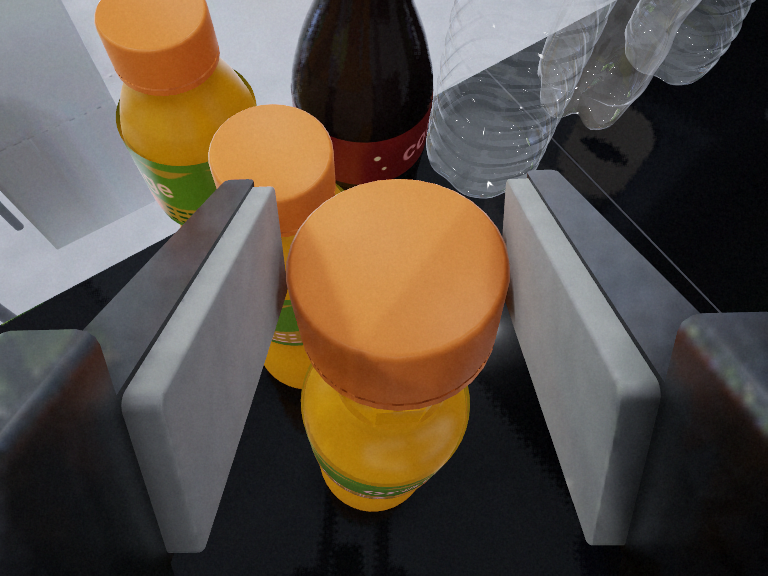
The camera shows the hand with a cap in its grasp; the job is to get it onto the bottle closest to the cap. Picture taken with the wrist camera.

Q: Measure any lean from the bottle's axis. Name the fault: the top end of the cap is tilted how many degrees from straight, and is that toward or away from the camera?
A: 7 degrees away from the camera
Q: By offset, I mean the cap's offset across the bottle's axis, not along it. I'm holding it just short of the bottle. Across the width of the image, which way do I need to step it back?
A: To the right.
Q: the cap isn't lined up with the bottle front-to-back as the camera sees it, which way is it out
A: forward, toward the camera
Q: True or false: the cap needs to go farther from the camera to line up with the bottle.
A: True
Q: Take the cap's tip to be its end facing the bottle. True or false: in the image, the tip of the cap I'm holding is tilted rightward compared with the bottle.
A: True
